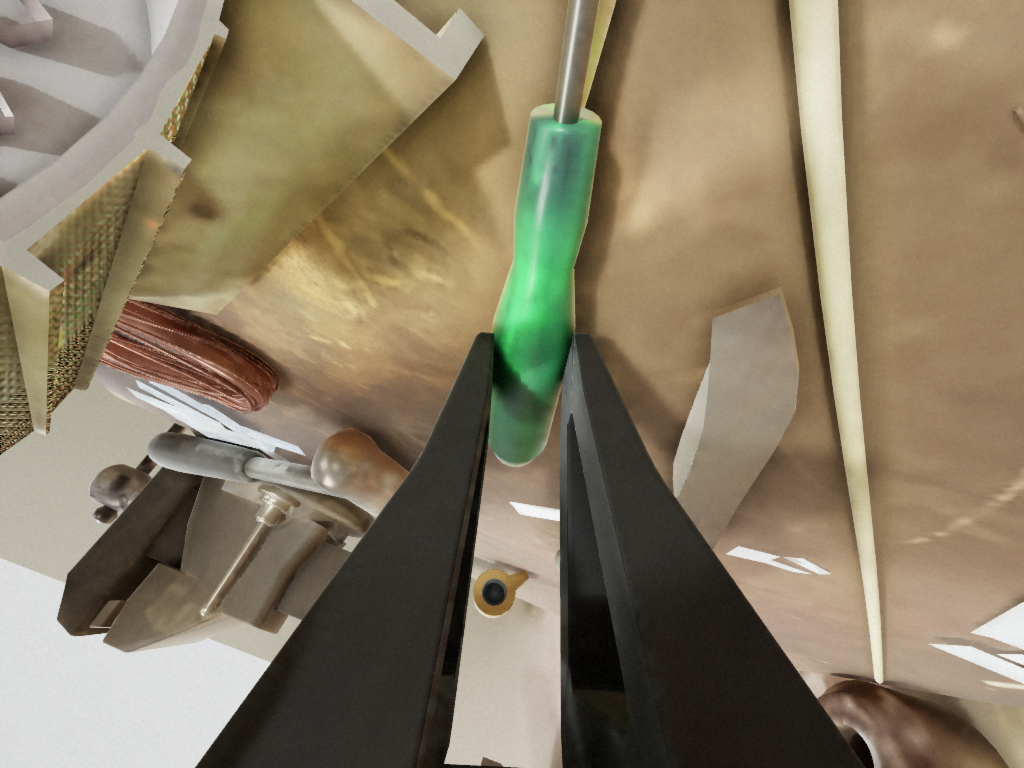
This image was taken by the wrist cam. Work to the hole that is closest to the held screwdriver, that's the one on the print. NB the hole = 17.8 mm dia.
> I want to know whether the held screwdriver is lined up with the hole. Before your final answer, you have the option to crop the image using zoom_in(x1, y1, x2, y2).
zoom_in(310, 250, 740, 680)
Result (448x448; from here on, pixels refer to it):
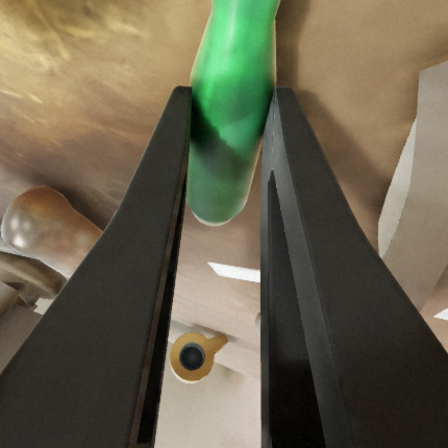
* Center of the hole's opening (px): (192, 356)
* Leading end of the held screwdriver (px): (213, 207)
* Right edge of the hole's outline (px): (204, 356)
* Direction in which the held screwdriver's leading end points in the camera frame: [-0.07, 0.59, 0.80]
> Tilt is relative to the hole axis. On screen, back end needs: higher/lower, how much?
Lower, 3.7°
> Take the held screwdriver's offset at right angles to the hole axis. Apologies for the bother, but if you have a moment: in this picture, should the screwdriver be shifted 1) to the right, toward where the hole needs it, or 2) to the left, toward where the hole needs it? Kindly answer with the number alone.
1
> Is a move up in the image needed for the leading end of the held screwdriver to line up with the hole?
No
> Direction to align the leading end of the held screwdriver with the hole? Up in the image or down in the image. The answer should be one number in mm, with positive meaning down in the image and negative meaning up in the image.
7.2
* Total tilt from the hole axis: 3.7°
